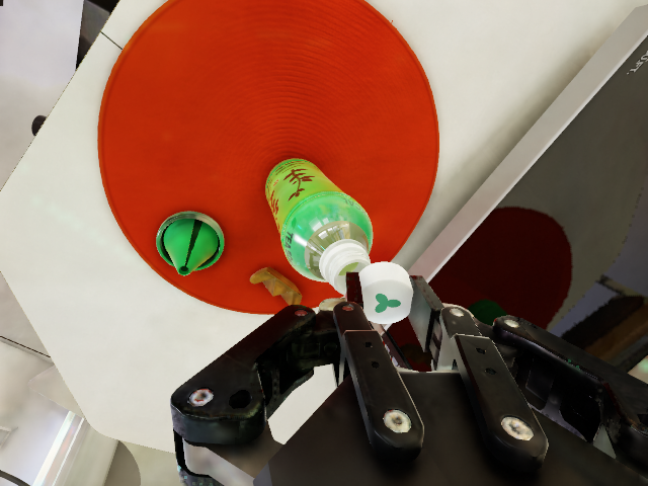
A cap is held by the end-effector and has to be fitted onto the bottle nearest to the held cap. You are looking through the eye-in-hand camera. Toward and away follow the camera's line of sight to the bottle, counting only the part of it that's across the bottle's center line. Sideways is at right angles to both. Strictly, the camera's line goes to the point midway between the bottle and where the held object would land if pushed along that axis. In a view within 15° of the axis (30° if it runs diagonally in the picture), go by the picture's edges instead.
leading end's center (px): (382, 283)
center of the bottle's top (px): (354, 278)
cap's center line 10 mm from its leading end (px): (384, 295)
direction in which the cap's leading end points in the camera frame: [0.04, -0.50, 0.87]
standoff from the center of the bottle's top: 13 mm
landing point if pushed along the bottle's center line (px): (372, 271)

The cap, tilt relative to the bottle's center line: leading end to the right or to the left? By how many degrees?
17° right

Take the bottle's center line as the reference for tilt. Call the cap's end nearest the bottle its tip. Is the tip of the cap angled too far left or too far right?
Too far right
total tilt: 18°
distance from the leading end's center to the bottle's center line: 12 mm
